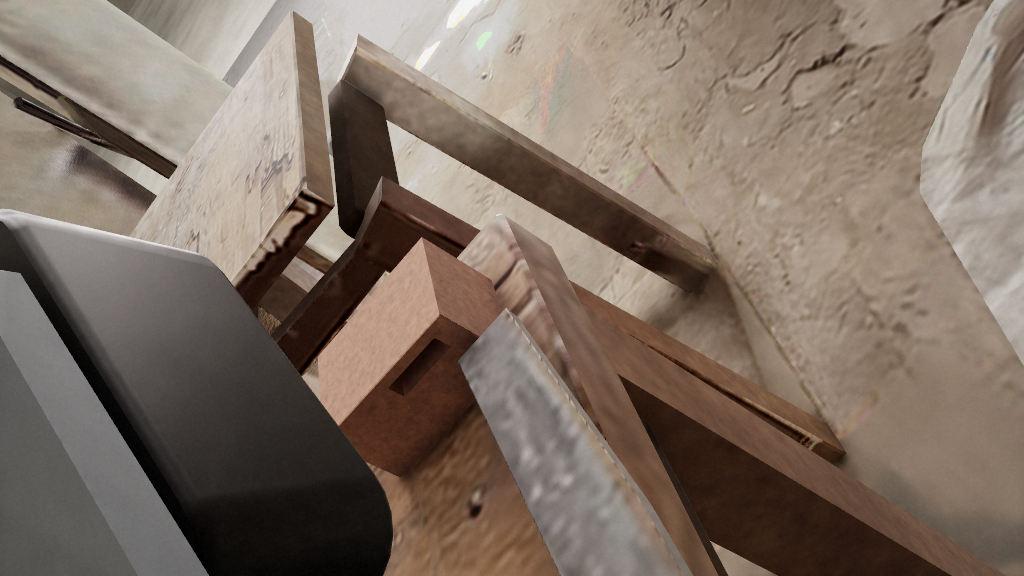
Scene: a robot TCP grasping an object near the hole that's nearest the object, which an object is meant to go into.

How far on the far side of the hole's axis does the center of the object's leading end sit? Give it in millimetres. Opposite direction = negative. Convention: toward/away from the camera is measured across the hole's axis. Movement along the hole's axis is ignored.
-7.2
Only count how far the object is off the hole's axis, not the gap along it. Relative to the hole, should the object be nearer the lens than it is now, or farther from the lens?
Farther
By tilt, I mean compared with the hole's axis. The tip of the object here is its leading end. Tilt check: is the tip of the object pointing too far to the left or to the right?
left
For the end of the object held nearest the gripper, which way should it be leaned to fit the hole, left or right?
left
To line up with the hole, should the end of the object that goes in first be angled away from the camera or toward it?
toward
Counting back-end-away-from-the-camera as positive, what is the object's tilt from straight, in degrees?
-6.8 degrees
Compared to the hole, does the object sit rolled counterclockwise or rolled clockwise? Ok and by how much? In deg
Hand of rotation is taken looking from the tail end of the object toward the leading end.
Clockwise, 7.6 degrees
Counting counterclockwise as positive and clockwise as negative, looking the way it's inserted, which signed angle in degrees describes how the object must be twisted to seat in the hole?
7.6°
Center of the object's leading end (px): (487, 336)
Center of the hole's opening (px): (419, 367)
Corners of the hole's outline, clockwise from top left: (434, 337), (451, 346), (404, 396), (387, 388)
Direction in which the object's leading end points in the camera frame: [-0.29, -0.43, 0.85]
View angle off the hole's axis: 39.5 degrees
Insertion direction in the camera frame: [-0.19, -0.56, 0.81]
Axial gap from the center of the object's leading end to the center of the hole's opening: 2.6 mm
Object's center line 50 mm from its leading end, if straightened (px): (524, 463)
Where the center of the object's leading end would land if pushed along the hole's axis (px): (486, 331)
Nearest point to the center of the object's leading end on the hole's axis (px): (420, 373)
